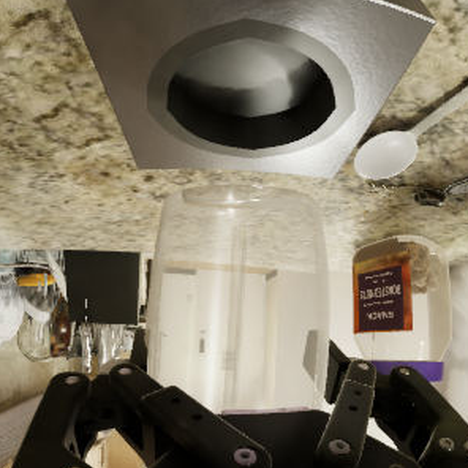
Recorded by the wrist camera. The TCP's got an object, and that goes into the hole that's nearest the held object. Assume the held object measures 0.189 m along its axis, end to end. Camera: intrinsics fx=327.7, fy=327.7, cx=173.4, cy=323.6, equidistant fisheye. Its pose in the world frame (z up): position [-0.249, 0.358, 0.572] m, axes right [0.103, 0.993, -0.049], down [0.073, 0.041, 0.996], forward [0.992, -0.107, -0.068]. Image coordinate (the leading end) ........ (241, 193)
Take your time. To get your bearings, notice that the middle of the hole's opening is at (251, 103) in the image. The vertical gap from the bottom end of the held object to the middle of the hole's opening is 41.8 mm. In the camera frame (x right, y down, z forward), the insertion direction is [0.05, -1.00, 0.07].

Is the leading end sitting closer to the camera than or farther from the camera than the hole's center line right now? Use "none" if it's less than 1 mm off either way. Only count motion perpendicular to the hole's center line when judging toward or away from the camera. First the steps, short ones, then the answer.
Leading end at (241, 193), hole at (251, 103)
Gap along the axis ≈ 41.8 mm
Pushed straight in, it lands at (238, 120)
Its miss has a component of 16.6 px farther from the camera
Scale that way ≈ 1.32 px/mm
Offset = 16.6 / 1.32 = 12.6 mm
Answer: farther
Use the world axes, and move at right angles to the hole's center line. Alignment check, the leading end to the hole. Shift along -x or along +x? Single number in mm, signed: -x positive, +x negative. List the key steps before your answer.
Move right ≈ 6.6 mm, along [-0.12, 0.99, 0.00]
Move farther from the camera ≈ -12.5 mm, along [0.99, 0.12, 0.00]
x: 6.6 × -0.12 + -12.5 × 0.99 = -13.2 mm
Answer: 13.2
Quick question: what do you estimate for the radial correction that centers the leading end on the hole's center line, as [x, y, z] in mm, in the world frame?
[-13.2, 5.0, 0.0]
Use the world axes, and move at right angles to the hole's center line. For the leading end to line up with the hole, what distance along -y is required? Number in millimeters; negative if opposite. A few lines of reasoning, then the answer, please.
Move right ≈ 6.6 mm, along [-0.12, 0.99, 0.00]
Move farther from the camera ≈ -12.5 mm, along [0.99, 0.12, 0.00]
y: 6.6 × 0.99 + -12.5 × 0.12 = 5.0 mm
Answer: -5.0
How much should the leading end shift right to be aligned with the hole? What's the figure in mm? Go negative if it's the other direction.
6.6
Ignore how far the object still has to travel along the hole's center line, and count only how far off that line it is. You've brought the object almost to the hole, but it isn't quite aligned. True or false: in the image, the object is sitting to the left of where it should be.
True
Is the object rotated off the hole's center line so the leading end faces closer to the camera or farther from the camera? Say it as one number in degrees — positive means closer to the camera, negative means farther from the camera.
19
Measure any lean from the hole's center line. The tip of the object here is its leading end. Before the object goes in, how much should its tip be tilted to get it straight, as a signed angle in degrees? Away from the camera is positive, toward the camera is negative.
+19°
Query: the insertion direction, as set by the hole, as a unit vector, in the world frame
[0.00, 0.00, -1.00]
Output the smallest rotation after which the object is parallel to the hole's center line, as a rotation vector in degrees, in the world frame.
[1, -19, 0]
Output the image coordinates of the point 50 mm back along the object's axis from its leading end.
(238, 306)
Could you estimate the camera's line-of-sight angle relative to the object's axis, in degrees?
82°
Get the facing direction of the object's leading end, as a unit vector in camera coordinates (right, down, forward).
[0.00, -0.96, -0.26]
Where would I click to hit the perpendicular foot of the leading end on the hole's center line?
(256, 179)
